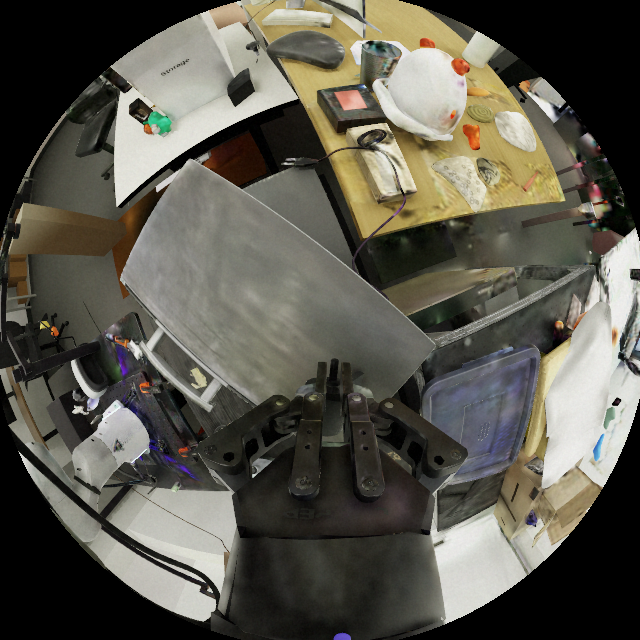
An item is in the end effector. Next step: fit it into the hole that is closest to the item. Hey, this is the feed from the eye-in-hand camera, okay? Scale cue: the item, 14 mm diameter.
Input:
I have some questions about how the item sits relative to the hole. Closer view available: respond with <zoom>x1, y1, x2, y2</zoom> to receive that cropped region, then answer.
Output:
<zoom>270, 340, 370, 440</zoom>
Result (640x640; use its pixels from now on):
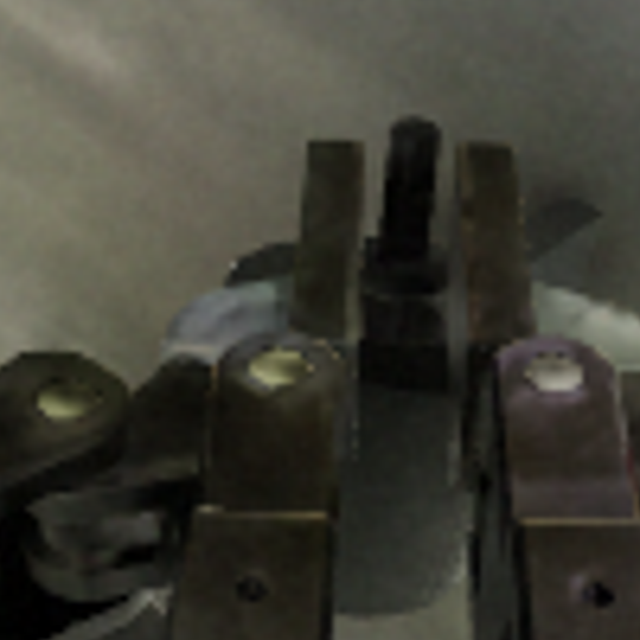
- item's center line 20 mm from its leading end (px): [414, 136]
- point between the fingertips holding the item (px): [406, 211]

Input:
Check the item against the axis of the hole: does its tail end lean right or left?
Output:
left

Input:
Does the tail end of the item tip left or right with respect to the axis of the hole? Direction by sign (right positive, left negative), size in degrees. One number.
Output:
-9
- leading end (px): [397, 291]
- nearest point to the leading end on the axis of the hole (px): [399, 255]

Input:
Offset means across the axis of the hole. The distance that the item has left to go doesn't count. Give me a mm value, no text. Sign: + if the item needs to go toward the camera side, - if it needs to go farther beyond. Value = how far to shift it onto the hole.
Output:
-11
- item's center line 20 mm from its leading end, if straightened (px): [440, 140]
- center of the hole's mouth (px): [383, 311]
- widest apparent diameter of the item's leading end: 95 px
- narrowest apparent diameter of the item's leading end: 41 px
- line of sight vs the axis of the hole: 65 deg
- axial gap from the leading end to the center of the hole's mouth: 8 mm
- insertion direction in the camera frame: [-0.23, 0.96, 0.16]
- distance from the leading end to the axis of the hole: 11 mm
